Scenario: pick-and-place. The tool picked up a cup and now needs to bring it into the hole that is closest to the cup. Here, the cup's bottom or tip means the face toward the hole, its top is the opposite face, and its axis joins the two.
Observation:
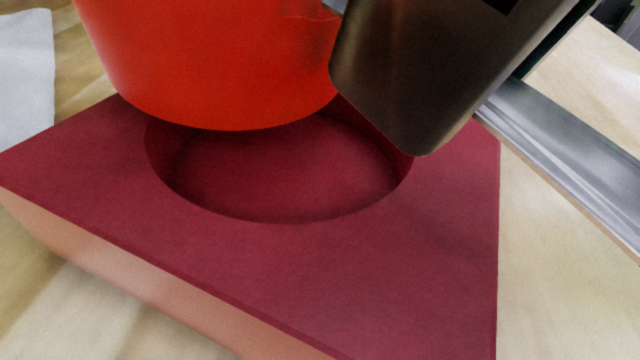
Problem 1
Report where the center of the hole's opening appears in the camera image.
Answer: [286, 119]

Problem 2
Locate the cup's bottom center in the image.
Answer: [235, 62]

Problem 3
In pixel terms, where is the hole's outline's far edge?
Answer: [277, 62]

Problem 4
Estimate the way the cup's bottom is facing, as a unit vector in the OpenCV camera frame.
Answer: [-0.13, 0.66, 0.74]

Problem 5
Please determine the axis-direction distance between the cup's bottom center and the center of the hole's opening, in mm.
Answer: 5.0 mm

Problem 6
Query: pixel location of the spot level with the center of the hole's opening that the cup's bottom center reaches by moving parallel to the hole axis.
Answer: [236, 76]

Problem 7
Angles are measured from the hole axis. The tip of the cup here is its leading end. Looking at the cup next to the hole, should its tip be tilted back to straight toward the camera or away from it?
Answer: Its tip should be tilted back toward the camera.

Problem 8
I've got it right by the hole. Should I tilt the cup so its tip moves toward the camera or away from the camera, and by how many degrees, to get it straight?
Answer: Tip toward the camera, 4°

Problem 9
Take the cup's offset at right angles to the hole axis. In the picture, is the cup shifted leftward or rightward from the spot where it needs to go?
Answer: It's shifted leftward.

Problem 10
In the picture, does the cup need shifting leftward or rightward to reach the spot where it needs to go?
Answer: It needs shifting rightward.

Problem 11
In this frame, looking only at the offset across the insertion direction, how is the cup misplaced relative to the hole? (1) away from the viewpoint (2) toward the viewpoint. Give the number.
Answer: 1

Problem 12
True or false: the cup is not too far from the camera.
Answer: False
